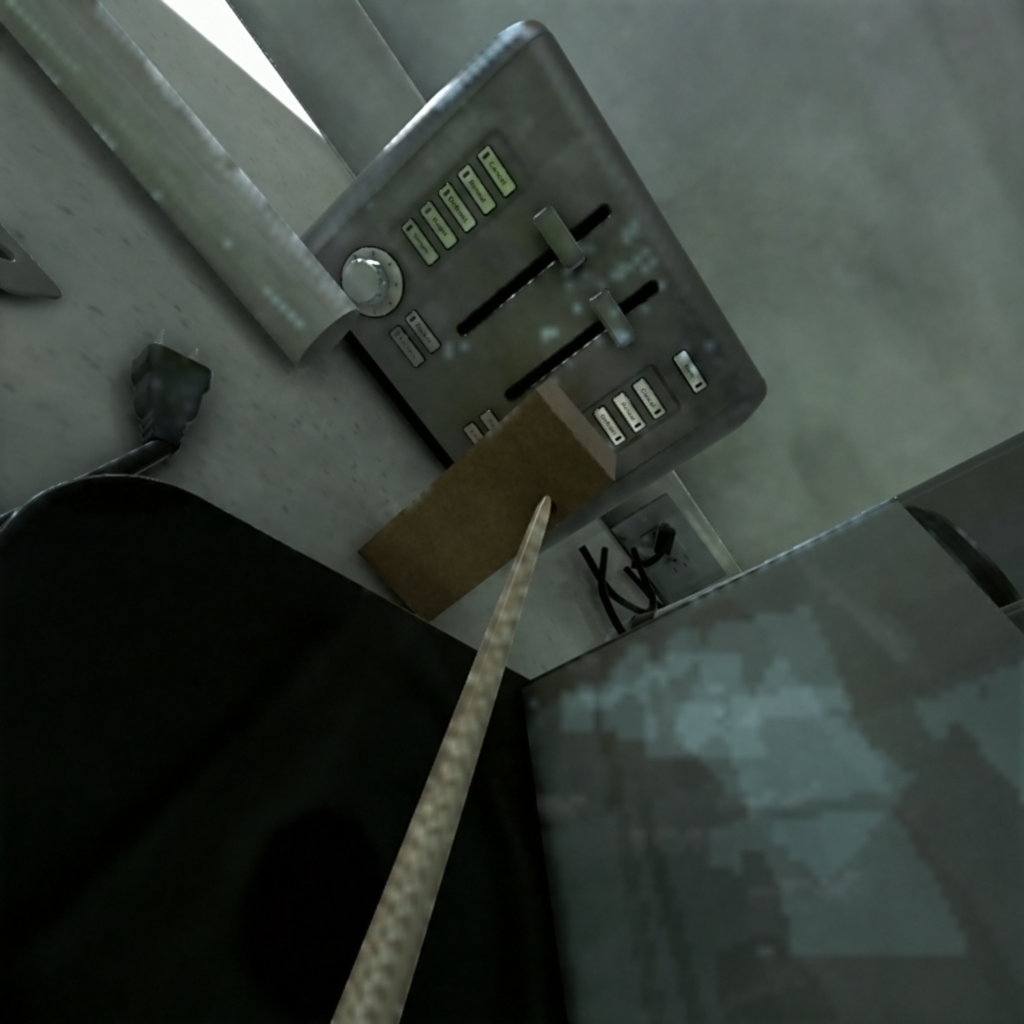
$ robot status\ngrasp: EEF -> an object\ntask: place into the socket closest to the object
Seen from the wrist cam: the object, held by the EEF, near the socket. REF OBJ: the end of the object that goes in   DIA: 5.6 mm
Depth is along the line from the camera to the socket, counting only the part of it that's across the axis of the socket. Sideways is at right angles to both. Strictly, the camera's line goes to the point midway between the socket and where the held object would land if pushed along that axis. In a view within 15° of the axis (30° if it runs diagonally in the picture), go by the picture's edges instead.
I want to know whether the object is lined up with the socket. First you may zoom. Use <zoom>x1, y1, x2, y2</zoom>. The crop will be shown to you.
<zoom>490, 420, 600, 530</zoom>
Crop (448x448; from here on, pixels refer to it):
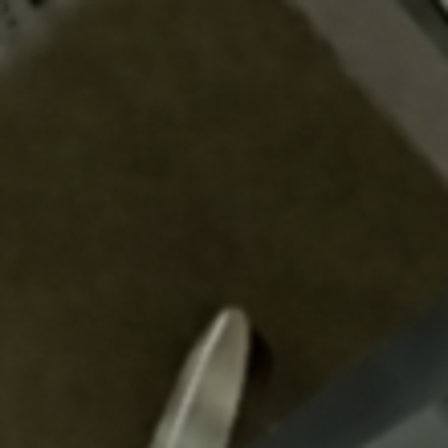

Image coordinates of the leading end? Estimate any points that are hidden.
x=233, y=318

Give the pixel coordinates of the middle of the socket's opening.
x=231, y=363

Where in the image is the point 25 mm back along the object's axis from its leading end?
x=199, y=417

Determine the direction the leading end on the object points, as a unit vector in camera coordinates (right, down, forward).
[0.17, -0.35, 0.92]

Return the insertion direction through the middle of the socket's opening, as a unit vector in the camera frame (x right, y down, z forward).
[0.20, -0.34, 0.92]

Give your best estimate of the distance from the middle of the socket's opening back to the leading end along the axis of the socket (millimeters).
12.2 mm

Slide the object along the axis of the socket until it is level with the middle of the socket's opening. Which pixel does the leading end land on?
x=250, y=279

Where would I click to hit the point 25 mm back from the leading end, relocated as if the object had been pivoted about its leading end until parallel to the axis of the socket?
x=191, y=413

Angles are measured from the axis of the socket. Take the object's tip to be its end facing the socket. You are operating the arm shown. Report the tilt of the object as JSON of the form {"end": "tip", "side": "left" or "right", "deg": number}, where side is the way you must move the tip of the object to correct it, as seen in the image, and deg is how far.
{"end": "tip", "side": "right", "deg": 2}

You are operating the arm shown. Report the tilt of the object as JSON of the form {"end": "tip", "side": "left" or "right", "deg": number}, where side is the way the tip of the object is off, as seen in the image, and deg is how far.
{"end": "tip", "side": "left", "deg": 2}

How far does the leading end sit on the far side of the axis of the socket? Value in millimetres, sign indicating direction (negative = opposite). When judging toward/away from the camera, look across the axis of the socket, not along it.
-8.9

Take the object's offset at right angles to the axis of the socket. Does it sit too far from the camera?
No.
